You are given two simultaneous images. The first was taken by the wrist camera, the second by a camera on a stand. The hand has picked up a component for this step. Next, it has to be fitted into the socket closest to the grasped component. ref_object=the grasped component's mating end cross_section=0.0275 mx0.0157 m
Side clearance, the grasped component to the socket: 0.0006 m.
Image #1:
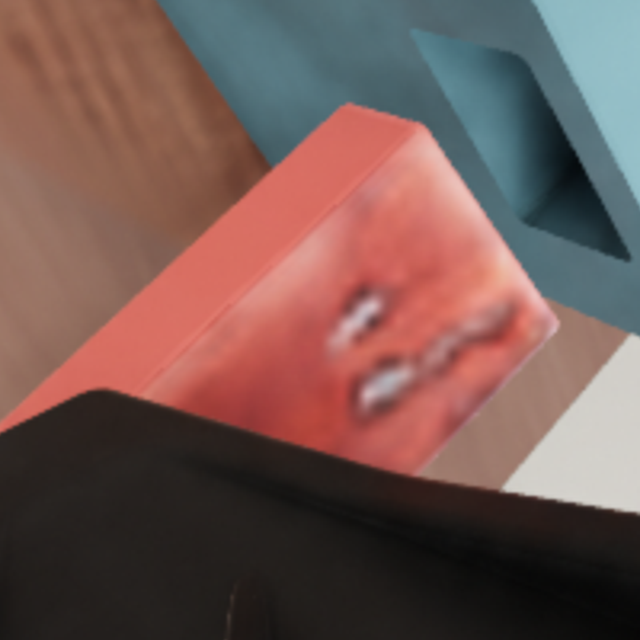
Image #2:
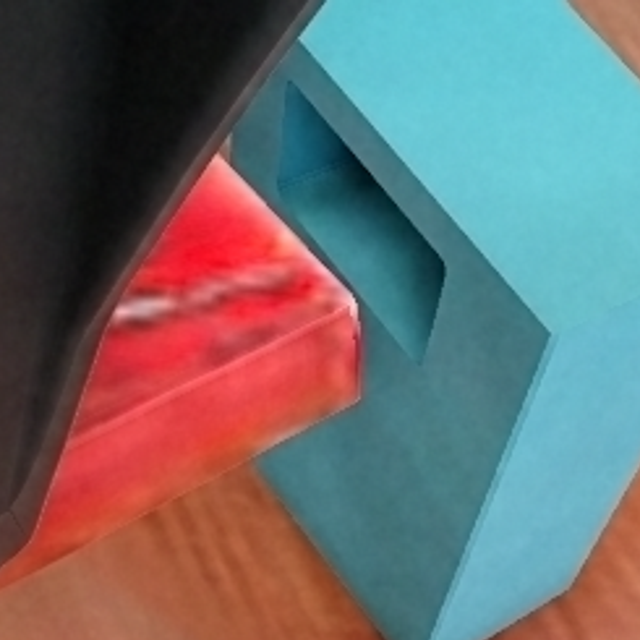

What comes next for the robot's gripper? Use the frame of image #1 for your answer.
Tilt the component's back end 3 degrees to the right and 3 degrees nearer to the camera, pivoting on its leading end. Roll it 8 degrees clockwise, as seen from its back end. Shift the component 1 mm to the right and 2 mm nearer to the camera. Then guide it straight in.
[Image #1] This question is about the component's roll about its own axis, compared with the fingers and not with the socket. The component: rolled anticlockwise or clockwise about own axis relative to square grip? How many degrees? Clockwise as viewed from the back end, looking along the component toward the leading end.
Anticlockwise, 11 degrees
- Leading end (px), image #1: [456, 209]
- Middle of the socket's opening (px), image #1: [521, 146]
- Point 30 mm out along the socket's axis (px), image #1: [321, 365]
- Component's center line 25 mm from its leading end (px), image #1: [276, 388]
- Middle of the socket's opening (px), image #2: [356, 226]
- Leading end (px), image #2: [290, 272]
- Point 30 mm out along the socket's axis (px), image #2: [104, 329]
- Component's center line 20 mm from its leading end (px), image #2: [121, 351]
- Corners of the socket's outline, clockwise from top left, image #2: [287, 74], [448, 266], [420, 370], [276, 193]
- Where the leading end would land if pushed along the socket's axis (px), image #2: [358, 244]
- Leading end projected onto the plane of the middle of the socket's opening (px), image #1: [512, 149]
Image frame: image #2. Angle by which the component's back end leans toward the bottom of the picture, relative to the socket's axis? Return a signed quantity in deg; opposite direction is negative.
+2
